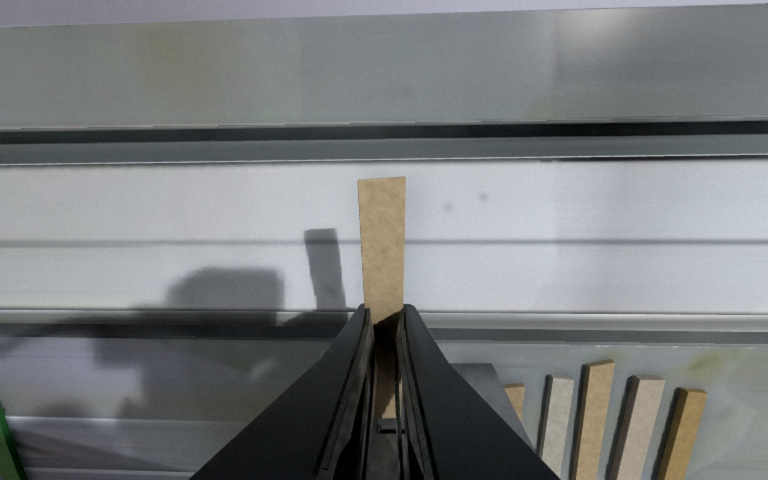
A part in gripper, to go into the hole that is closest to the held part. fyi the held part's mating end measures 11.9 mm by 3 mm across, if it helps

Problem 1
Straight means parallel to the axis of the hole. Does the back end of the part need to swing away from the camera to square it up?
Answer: Yes
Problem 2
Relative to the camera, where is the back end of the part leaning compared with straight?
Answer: Toward the camera
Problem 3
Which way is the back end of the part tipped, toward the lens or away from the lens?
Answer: Toward the lens
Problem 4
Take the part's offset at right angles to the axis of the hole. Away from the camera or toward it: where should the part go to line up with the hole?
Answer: Toward it
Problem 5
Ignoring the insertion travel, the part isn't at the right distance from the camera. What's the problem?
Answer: It's too far from the camera.
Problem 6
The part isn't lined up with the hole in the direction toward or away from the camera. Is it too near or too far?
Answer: Too far
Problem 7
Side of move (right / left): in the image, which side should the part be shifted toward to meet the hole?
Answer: Right
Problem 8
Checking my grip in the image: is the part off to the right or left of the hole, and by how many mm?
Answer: Left, 3 mm
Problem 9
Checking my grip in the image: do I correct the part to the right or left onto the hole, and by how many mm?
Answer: Right, 3 mm
